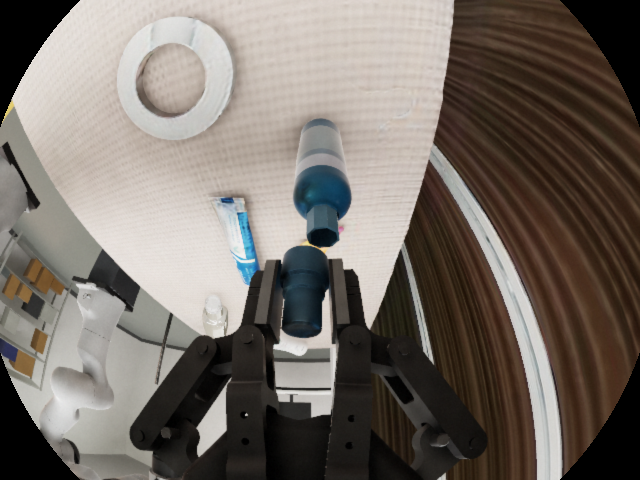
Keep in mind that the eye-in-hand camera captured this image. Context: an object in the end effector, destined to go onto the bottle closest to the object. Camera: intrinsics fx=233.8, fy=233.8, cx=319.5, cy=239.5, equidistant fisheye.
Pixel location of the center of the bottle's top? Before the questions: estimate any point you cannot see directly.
(323, 237)

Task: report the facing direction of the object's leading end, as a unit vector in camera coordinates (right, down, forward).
[-0.02, -0.68, 0.74]

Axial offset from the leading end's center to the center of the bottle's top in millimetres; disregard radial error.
11.7 mm

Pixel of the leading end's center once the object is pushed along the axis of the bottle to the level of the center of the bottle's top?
(306, 243)

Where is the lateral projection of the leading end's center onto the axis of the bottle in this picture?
(323, 254)

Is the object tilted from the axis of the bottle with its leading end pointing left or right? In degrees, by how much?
0°

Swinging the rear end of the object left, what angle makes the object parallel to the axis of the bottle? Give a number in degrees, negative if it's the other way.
0

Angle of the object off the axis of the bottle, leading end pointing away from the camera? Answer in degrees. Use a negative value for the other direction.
7

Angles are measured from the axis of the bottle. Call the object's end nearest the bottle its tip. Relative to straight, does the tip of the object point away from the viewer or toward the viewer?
away

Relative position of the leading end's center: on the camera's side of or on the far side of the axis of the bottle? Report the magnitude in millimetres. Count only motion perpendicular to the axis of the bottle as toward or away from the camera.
5.3 mm to the far side

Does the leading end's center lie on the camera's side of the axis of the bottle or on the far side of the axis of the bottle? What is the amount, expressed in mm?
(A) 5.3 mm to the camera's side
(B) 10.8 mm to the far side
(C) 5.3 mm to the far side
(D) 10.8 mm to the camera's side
C
